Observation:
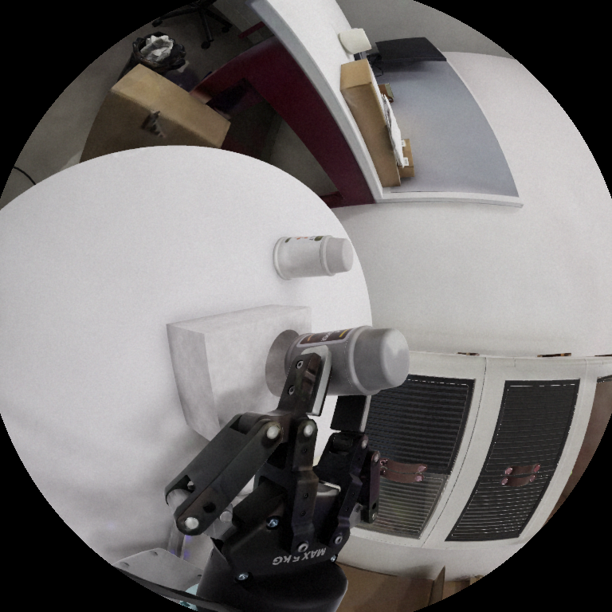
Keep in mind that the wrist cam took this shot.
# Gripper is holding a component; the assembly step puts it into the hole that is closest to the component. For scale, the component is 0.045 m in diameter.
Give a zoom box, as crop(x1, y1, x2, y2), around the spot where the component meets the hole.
crop(230, 270, 430, 470)
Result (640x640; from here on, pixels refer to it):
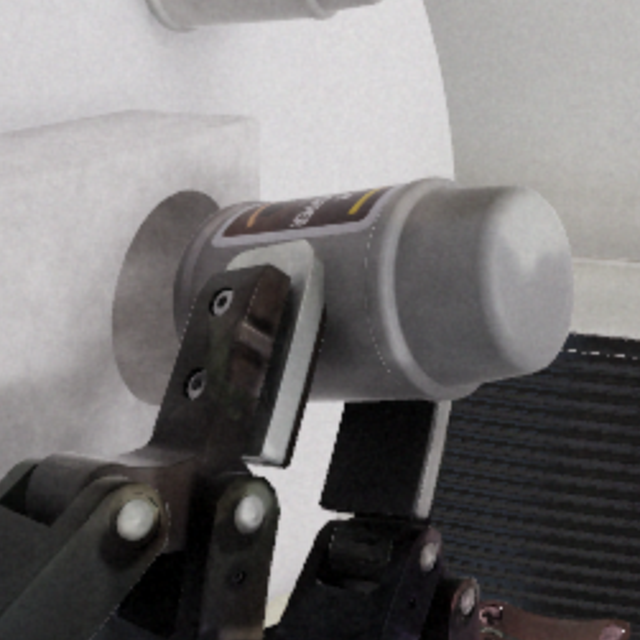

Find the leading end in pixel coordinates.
(255, 303)

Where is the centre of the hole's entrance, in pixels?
(181, 299)

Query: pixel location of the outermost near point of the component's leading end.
(169, 292)

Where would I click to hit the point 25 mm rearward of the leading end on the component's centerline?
(340, 300)

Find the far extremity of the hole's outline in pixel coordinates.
(231, 309)

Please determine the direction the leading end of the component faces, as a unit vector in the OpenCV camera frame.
[-0.63, 0.22, 0.74]

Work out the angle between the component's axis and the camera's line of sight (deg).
40.2

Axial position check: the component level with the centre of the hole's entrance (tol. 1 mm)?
No

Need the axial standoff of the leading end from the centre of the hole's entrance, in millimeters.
17.5

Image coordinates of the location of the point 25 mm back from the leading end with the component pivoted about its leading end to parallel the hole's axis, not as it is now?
(365, 323)

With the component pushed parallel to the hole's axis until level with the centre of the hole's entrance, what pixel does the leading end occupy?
(187, 290)

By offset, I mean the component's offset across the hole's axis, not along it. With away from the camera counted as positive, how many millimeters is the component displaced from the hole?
2.1 mm

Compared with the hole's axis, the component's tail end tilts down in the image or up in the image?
Up

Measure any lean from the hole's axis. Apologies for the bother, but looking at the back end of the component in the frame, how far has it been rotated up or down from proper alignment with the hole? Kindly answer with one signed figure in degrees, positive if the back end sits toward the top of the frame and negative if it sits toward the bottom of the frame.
+7.8°

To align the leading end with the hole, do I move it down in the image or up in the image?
Down

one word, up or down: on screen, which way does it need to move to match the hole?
down

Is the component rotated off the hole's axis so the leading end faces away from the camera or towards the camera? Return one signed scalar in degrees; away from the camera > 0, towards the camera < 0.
+24.7

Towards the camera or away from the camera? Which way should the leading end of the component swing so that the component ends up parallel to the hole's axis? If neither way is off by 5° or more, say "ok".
Towards

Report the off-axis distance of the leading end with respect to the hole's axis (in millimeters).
3.1
